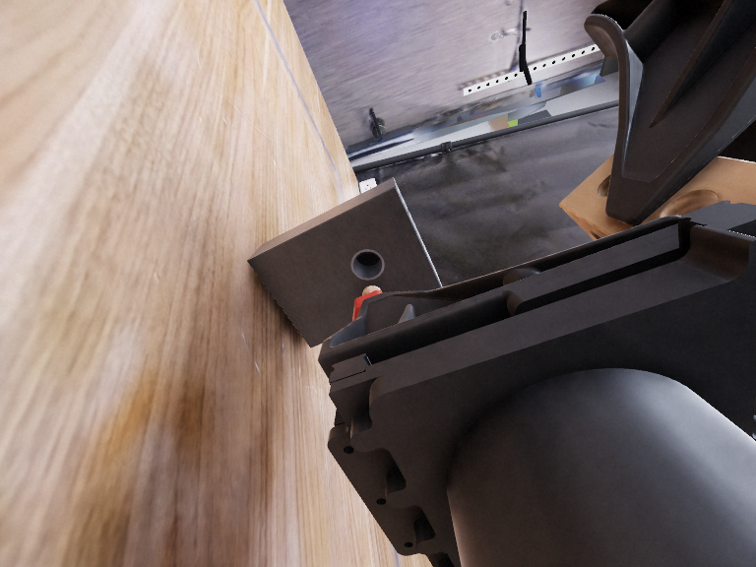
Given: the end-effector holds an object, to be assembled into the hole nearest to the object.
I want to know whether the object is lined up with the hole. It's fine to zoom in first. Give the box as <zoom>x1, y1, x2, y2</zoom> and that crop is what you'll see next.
<zoom>320, 230, 430, 340</zoom>
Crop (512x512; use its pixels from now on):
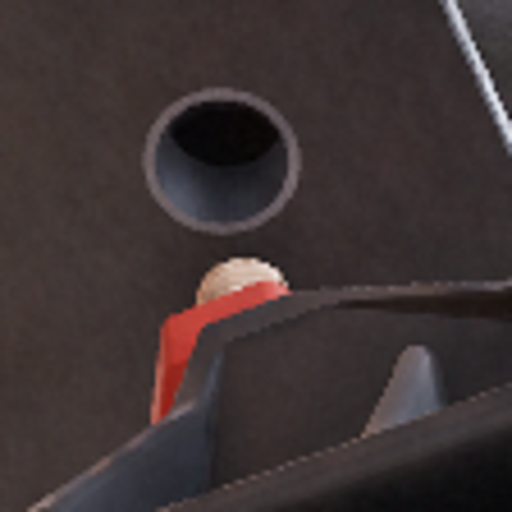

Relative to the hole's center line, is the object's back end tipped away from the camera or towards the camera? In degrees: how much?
Can't tell exactly from this view: probably between 11.0 degrees towards and 18.0 degrees away. I'd look again from closer, or from another side.

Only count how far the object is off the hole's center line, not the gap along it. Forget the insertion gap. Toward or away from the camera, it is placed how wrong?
Too far away from the camera

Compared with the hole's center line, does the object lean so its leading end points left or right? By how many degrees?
Unclear from this view: somewhere between 21.0 degrees left and 8.0 degrees right. I'd look again from closer, or from another side.

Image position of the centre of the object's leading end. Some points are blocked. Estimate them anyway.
(242, 298)

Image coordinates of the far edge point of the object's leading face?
(240, 339)

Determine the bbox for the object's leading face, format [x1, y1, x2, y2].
[196, 255, 287, 339]

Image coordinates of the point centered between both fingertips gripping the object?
(294, 399)

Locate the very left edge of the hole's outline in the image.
(154, 159)

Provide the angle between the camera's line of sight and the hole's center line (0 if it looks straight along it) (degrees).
23.7

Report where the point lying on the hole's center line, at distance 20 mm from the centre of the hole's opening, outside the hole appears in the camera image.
(217, 230)

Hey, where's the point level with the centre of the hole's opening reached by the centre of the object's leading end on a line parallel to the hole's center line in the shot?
(243, 273)

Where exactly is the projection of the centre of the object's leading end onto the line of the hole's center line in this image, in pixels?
(220, 184)

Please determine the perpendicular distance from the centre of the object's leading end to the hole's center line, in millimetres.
16.6
